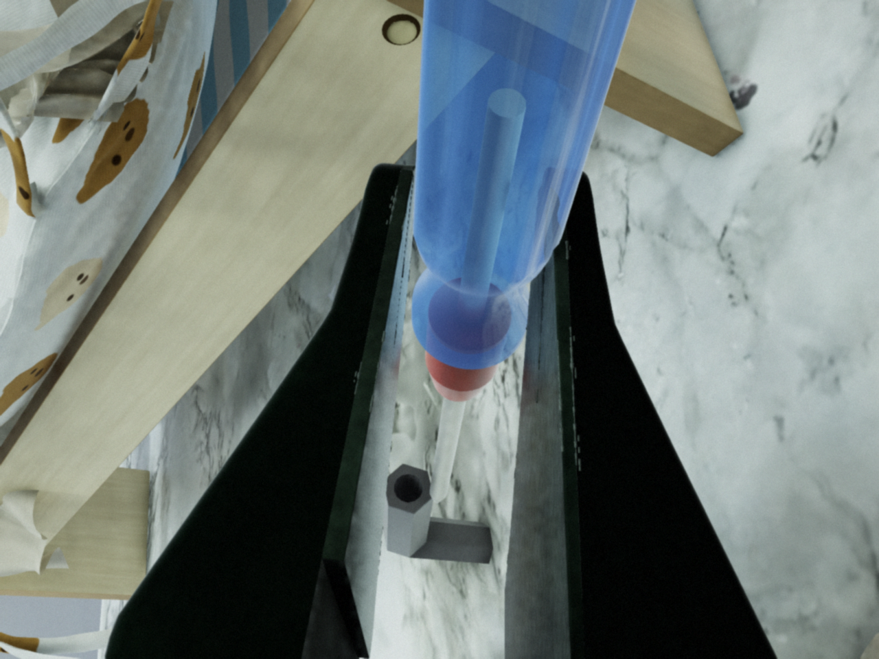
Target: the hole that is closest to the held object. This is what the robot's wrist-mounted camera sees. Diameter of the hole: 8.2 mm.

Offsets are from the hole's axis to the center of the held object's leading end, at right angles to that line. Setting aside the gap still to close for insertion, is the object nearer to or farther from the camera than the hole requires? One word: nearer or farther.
nearer

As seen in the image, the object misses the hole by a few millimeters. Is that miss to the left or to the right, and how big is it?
To the right, 8.4 mm

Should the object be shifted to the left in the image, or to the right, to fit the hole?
It should be shifted to the left.
